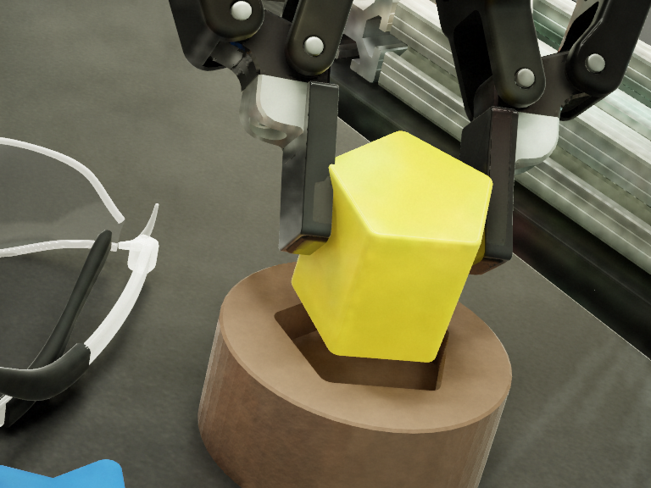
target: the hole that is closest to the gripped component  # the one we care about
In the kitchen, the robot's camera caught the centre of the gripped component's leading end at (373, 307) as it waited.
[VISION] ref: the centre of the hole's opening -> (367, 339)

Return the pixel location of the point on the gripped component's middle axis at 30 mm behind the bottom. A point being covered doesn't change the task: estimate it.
(404, 218)

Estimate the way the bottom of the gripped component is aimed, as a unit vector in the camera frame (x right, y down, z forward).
[-0.23, 0.72, 0.65]

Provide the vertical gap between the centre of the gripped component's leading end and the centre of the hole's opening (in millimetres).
7.8 mm

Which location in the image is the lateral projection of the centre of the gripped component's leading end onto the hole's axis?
(374, 313)

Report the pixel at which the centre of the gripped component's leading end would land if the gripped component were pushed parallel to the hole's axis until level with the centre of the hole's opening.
(365, 333)

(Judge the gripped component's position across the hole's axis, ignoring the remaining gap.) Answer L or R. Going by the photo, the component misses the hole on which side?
L

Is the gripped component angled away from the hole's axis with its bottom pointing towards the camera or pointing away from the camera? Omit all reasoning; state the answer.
away

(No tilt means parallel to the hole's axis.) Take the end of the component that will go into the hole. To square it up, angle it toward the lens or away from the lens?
Toward the lens

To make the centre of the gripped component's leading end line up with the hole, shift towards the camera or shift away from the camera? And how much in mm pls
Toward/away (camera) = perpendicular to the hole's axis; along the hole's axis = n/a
towards, 2.3 mm

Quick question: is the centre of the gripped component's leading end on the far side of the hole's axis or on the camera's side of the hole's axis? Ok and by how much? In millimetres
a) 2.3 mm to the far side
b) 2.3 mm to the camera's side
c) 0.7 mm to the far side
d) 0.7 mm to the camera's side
a

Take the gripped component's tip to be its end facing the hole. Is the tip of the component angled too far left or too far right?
Too far left

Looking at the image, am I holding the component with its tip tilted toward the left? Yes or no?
Yes

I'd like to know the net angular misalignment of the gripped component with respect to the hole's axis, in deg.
12°
